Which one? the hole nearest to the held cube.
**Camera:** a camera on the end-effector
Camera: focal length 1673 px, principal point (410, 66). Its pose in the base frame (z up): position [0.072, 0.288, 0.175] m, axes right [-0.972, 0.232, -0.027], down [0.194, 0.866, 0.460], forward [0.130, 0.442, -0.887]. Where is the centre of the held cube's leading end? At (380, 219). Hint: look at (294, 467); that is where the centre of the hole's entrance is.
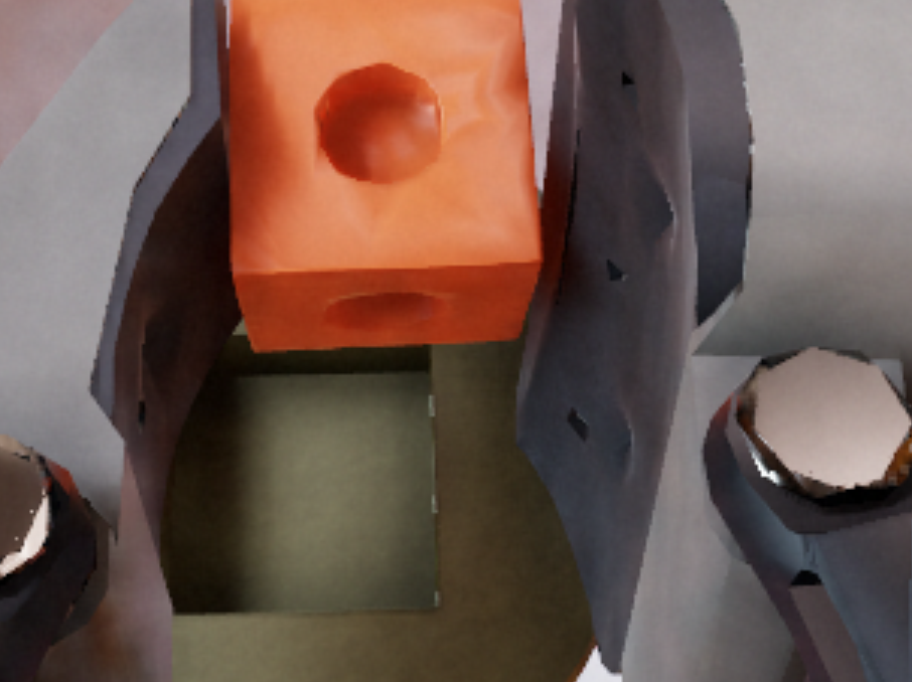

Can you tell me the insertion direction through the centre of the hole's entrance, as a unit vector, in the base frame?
[0.20, 0.80, -0.57]
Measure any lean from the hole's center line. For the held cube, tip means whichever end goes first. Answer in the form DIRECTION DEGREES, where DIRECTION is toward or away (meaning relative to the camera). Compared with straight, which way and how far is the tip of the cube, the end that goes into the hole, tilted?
away 5
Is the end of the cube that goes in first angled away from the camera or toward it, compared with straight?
away
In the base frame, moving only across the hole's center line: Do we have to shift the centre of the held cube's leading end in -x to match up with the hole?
No
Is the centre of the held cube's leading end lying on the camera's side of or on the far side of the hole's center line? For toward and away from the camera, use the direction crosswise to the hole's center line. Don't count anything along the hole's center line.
Far side
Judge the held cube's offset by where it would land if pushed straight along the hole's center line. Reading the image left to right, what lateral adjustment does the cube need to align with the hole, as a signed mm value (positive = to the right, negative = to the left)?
-9.4 mm
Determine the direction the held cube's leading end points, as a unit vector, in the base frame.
[0.22, 0.75, -0.63]
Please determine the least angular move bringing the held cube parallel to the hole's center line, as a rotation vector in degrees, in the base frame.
[4, 0, 1]
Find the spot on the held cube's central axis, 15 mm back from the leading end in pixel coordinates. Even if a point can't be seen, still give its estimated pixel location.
(381, 149)
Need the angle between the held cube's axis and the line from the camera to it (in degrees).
19°
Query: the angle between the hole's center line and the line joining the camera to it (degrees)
15°
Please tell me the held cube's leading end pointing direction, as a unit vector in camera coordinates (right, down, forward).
[-0.02, 0.40, 0.92]
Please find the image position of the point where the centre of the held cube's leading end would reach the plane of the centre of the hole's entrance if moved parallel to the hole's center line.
(385, 316)
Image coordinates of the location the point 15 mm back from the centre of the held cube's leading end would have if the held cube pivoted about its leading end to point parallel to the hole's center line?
(375, 133)
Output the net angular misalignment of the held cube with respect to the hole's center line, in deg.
5°
